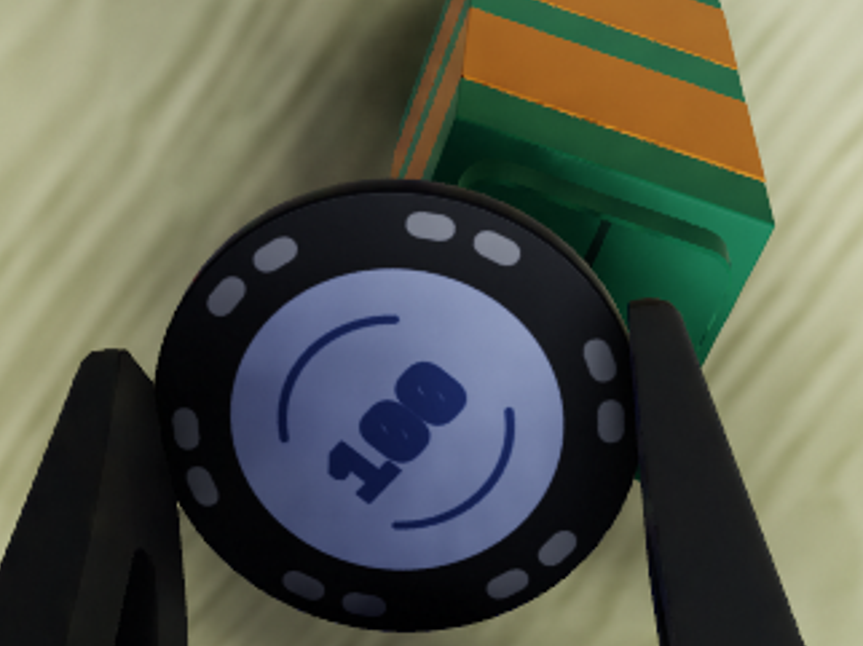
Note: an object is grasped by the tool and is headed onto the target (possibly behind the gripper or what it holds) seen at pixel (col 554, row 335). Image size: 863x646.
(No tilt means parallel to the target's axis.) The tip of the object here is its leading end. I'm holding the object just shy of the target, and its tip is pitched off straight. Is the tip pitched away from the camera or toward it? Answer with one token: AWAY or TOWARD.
AWAY
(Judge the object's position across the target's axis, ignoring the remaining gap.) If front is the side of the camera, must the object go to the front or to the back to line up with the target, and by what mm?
To the back, 4.7 mm.
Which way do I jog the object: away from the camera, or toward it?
away
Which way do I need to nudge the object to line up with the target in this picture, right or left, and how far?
Right, 13.3 mm
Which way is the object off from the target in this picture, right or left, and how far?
Left, 13.3 mm
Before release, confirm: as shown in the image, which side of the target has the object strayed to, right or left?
Left
